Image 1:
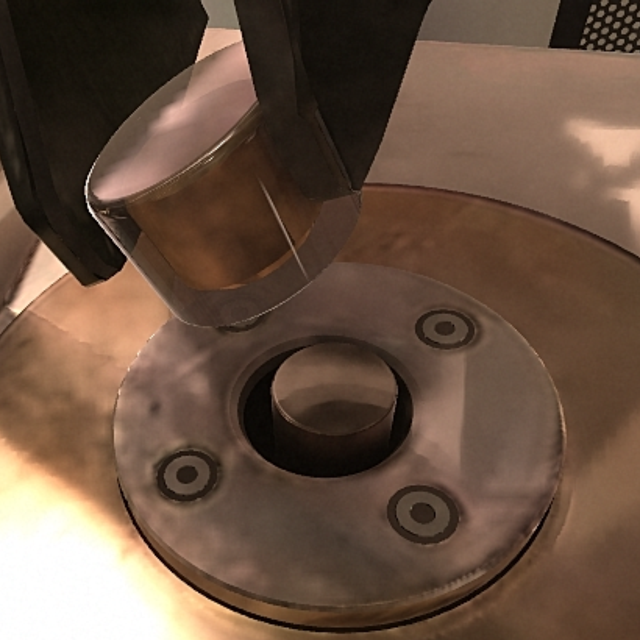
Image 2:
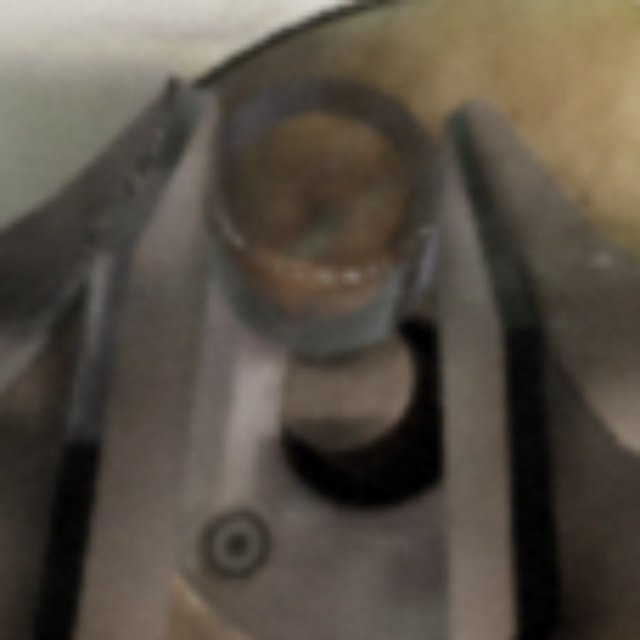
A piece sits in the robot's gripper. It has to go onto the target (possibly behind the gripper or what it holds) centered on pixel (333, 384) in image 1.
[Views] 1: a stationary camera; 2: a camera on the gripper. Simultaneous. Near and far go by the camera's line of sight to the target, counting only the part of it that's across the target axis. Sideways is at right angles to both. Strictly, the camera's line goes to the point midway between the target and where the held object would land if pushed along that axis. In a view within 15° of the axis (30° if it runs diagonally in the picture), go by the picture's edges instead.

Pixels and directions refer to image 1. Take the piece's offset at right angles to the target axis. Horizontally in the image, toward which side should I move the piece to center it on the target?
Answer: The right.
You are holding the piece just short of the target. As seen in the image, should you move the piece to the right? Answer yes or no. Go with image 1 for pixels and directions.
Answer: Yes
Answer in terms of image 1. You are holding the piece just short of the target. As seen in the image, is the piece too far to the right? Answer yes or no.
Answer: No
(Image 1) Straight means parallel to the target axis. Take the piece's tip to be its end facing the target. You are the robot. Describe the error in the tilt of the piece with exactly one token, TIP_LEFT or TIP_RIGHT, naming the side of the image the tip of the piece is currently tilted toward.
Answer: TIP_RIGHT
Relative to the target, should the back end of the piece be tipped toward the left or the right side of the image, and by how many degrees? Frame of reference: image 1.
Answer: Toward the right side, 25 degrees
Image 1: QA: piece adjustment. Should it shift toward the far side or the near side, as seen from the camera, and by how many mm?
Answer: Far side, 3.4 mm
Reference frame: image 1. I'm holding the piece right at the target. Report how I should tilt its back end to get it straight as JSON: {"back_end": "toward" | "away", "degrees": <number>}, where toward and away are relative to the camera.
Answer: {"back_end": "toward", "degrees": 2}
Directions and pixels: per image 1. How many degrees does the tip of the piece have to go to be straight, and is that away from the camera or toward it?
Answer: 2°, away from the camera
